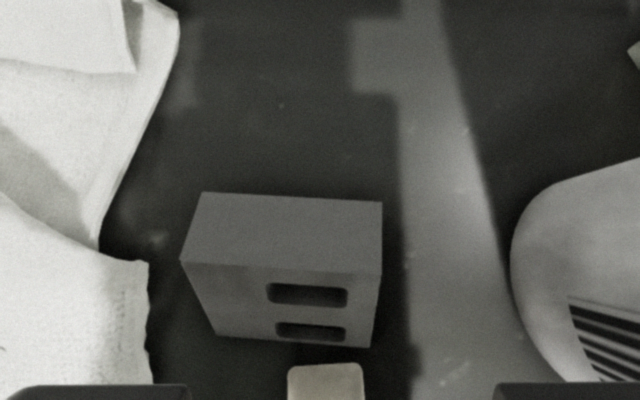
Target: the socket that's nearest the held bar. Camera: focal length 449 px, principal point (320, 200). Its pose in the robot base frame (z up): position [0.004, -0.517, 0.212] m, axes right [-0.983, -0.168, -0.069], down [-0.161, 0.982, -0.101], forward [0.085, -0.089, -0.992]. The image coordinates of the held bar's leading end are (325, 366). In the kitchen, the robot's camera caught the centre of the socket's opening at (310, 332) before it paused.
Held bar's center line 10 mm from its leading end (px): (327, 397)
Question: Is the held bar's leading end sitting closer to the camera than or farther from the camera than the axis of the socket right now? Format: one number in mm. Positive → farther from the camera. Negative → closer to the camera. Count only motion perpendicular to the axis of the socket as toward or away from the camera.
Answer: -3.4
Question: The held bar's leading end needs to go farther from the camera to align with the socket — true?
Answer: Yes
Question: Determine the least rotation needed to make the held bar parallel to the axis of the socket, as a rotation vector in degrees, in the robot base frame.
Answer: [9, 5, -7]
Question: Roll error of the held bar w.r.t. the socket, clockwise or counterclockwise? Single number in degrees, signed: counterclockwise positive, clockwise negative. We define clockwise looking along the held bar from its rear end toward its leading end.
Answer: 5
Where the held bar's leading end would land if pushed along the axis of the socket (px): (328, 330)
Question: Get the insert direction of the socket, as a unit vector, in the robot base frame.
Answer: [0.09, -0.83, -0.56]
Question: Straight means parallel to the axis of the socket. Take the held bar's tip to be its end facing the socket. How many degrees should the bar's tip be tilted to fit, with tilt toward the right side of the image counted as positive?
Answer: 9°
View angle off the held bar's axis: 80°
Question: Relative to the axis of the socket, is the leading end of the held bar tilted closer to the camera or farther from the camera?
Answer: Closer
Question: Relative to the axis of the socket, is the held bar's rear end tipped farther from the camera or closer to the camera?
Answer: Farther
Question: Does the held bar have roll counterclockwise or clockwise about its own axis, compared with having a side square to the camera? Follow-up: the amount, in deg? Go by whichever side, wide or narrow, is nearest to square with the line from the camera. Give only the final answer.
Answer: 5° counterclockwise
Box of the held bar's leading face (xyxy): [287, 360, 360, 372]
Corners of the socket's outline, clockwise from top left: (273, 321), (346, 327), (345, 342), (277, 337)
